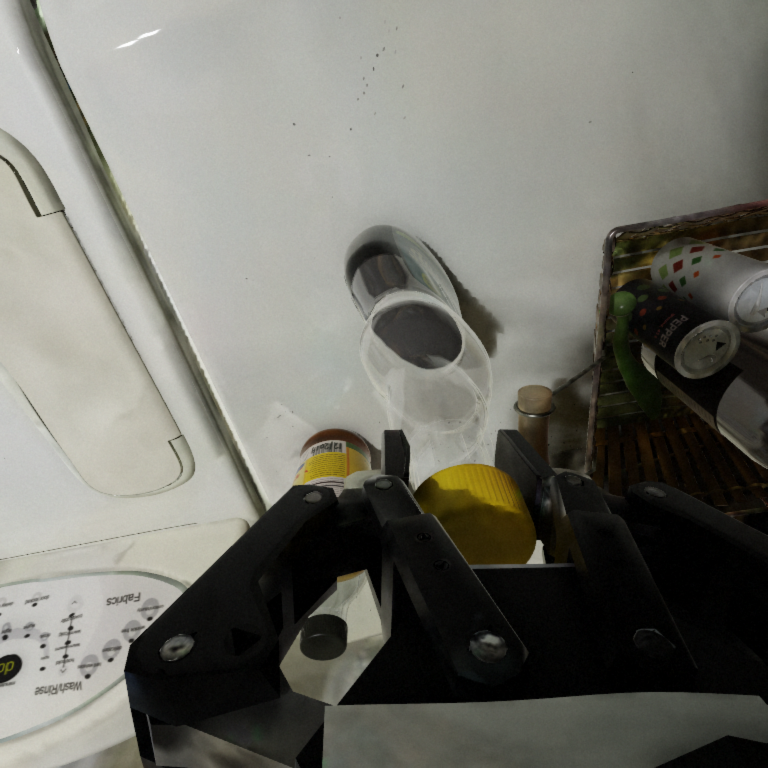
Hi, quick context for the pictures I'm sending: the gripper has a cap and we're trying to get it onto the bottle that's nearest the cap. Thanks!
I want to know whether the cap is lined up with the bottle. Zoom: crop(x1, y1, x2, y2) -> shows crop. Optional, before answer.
crop(390, 370, 600, 580)
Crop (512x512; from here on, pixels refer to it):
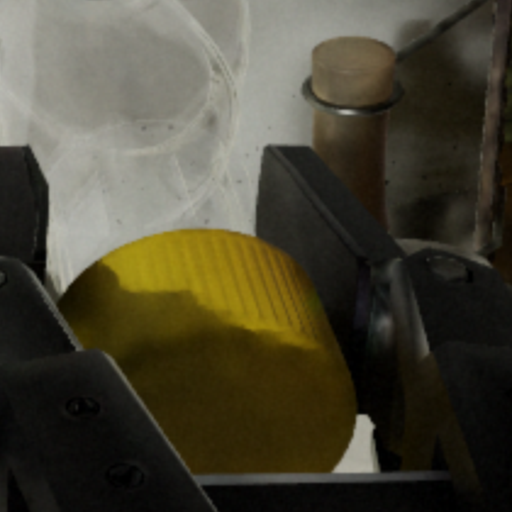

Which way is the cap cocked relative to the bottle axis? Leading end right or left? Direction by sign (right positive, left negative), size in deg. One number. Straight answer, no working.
0

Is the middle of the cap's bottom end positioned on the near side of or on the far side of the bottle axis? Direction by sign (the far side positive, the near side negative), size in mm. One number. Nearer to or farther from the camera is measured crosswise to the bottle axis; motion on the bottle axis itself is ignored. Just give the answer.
-4.5

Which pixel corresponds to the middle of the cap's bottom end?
(182, 334)

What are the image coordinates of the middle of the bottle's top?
(166, 298)

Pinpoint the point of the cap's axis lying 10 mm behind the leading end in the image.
(199, 395)

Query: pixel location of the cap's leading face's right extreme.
(318, 300)

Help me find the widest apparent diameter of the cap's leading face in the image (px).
276

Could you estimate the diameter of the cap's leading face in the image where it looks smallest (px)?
198

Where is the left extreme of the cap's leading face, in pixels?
(50, 366)

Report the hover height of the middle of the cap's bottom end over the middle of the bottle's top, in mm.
11.2

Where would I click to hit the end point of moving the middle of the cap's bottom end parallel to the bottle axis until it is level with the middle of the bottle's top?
(165, 273)

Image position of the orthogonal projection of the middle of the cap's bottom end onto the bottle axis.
(183, 359)

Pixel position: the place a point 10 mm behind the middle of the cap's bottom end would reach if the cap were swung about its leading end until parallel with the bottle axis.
(200, 396)
